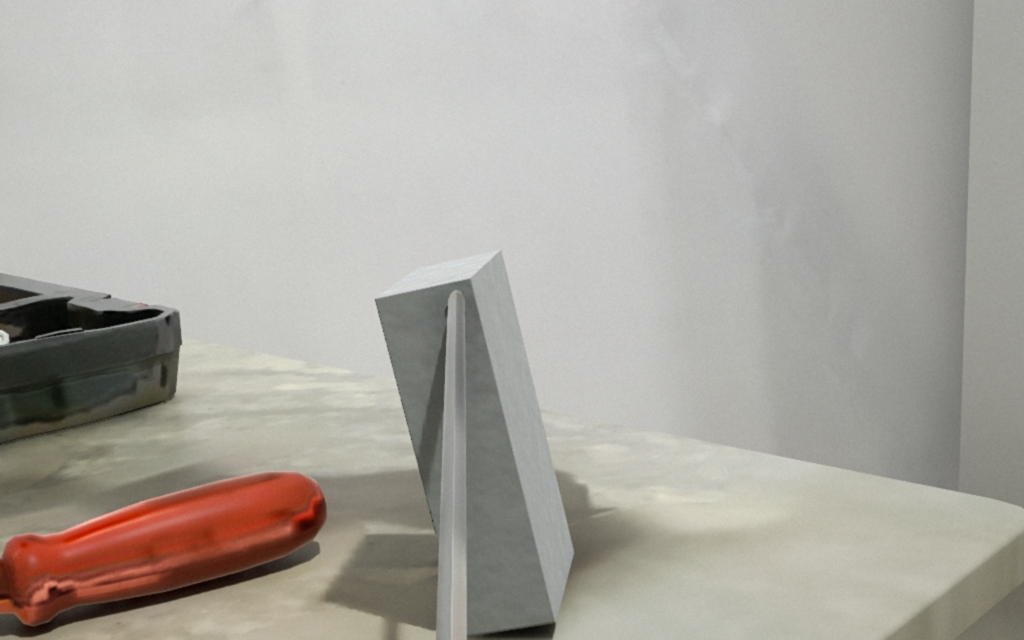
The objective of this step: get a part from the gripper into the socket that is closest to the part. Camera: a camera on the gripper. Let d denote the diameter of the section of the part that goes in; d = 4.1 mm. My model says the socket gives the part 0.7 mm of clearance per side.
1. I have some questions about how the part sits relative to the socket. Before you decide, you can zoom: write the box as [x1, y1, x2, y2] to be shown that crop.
[400, 240, 500, 340]
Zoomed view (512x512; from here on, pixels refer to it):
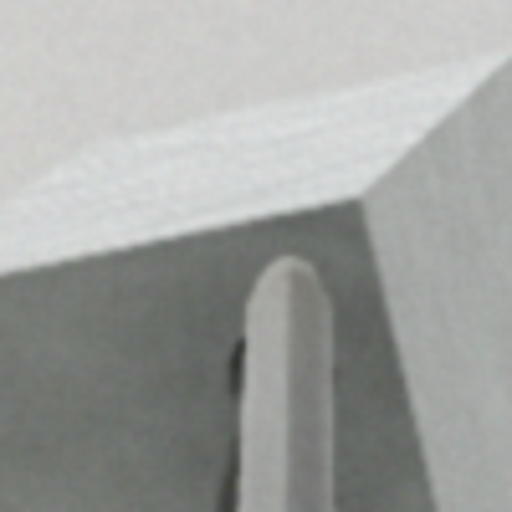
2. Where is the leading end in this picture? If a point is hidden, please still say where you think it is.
[289, 269]
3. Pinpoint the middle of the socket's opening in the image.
[282, 377]
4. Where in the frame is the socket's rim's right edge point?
[337, 379]
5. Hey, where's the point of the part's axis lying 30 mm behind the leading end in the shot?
[285, 487]
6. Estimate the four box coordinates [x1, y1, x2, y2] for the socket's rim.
[227, 322, 336, 433]
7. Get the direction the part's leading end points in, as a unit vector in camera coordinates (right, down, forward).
[-0.04, -0.33, 0.94]
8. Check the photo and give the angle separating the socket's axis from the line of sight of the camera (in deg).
16 degrees
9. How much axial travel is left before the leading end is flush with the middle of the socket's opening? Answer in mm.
0 mm
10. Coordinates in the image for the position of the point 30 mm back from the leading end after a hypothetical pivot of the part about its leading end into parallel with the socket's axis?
[156, 394]
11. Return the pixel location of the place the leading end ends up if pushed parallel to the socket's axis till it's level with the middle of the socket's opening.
[290, 268]
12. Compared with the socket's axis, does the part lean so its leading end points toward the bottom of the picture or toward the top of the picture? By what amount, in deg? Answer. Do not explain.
Up, 8 degrees
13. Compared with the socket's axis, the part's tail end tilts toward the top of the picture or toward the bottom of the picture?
Down
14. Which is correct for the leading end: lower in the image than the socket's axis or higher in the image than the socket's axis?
Higher
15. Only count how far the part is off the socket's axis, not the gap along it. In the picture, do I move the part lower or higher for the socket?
Move it lower in the picture.
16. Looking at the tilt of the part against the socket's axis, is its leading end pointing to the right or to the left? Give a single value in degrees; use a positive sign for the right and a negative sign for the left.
-11
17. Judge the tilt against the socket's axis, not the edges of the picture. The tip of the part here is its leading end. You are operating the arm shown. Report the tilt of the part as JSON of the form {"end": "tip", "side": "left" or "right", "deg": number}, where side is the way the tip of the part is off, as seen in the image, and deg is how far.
{"end": "tip", "side": "left", "deg": 11}
